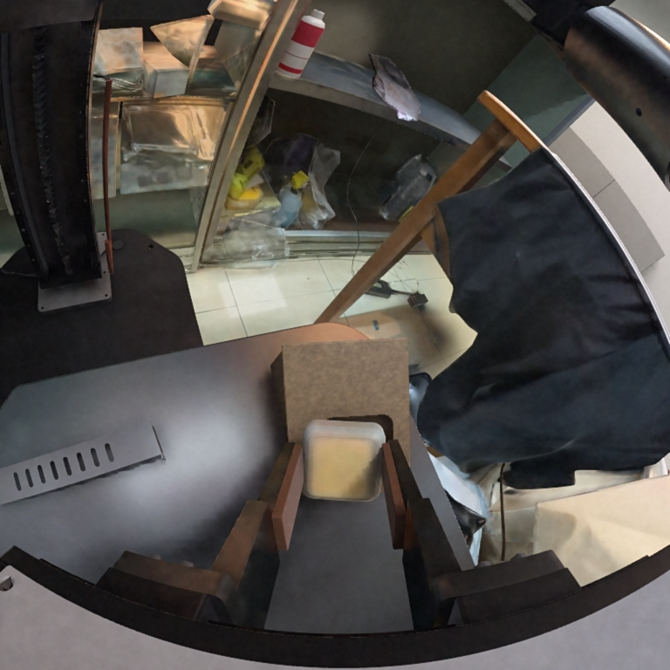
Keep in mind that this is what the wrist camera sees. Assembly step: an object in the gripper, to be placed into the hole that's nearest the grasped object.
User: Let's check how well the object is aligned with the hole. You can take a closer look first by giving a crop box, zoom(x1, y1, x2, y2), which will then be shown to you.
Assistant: zoom(270, 340, 480, 550)
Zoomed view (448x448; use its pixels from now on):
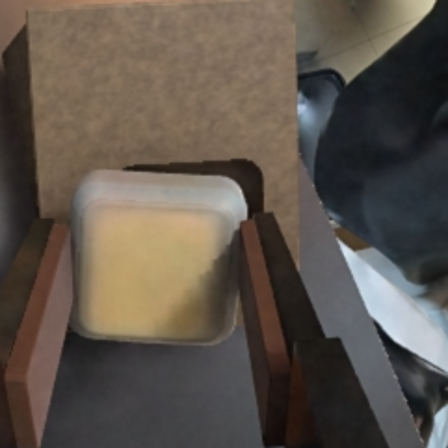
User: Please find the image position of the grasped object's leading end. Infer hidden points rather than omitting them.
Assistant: (155, 250)
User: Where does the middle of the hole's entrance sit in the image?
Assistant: (190, 233)
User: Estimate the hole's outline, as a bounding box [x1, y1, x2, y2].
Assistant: [112, 157, 264, 302]
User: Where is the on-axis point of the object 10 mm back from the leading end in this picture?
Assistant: (154, 267)
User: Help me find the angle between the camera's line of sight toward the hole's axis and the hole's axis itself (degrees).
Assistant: 19.3 deg
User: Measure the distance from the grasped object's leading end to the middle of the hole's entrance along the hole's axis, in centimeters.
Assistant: 2.25 cm
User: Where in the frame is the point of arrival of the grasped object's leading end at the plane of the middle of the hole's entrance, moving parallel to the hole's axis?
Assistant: (157, 217)
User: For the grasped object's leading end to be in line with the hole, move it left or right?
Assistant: Right
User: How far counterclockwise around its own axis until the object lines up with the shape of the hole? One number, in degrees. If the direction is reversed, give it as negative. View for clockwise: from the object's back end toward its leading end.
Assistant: 6.3
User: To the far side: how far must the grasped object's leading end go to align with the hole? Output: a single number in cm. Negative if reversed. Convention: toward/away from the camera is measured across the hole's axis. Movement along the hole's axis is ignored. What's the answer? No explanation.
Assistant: 0.43
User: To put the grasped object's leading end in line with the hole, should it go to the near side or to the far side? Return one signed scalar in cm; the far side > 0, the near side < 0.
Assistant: 0.43
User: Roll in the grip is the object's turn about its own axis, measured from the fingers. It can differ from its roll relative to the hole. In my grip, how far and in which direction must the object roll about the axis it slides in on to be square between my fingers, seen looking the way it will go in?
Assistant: 5.6° counterclockwise
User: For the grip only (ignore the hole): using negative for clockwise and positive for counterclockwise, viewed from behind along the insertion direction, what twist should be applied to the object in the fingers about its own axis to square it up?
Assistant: 5.6°
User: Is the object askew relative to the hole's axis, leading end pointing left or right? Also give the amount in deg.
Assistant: 0.0 deg
